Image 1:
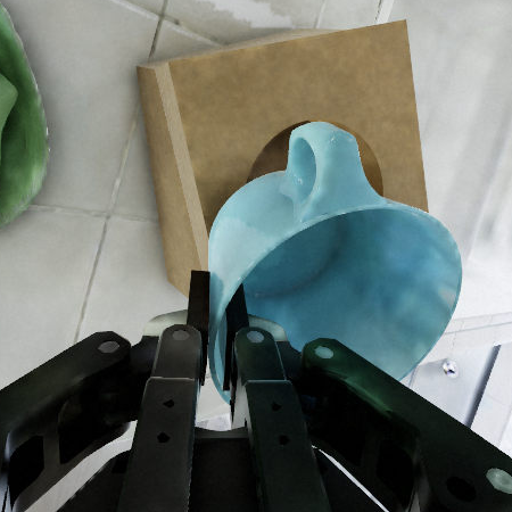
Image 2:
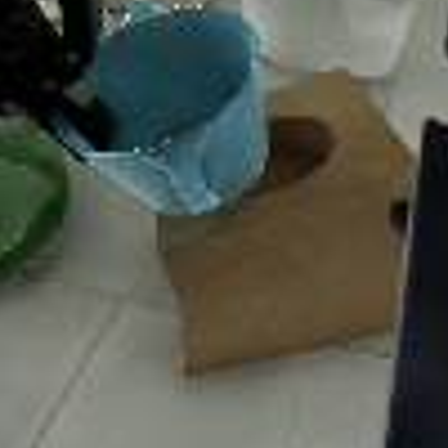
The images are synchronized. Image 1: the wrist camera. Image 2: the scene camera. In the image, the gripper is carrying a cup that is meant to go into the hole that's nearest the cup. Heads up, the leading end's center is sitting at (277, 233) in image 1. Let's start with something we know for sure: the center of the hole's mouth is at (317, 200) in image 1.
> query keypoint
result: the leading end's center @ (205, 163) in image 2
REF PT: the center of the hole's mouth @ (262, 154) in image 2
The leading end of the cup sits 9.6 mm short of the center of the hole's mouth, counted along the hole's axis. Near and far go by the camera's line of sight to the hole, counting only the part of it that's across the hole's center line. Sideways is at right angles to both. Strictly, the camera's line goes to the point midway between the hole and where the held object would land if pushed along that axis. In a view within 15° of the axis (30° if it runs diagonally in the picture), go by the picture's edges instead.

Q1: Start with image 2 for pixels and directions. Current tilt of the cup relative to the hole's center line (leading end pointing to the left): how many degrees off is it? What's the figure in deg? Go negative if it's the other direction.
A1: -6
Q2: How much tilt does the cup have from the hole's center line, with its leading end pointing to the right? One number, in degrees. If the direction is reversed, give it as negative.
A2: +6
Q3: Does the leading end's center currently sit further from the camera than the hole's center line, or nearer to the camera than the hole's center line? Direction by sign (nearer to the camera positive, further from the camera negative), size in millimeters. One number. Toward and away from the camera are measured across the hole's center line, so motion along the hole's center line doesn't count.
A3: +6.0
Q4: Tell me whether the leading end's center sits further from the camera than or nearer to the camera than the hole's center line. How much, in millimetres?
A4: nearer, 6.0 mm
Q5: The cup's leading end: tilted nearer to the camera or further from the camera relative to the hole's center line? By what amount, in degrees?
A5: further, 17°
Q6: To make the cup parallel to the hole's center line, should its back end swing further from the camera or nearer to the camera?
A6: further
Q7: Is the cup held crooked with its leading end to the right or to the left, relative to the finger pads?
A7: left
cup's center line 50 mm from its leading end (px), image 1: (325, 303)
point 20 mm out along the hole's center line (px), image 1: (339, 207)
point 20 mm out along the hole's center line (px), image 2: (252, 122)
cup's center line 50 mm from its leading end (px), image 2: (167, 96)
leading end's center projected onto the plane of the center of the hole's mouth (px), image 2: (211, 178)
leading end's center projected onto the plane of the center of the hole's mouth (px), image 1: (268, 229)
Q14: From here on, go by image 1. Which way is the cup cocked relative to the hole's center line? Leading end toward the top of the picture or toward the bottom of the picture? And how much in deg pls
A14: up, 17°
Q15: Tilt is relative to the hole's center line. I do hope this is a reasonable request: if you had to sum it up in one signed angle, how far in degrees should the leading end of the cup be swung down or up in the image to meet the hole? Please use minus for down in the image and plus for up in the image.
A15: -17°
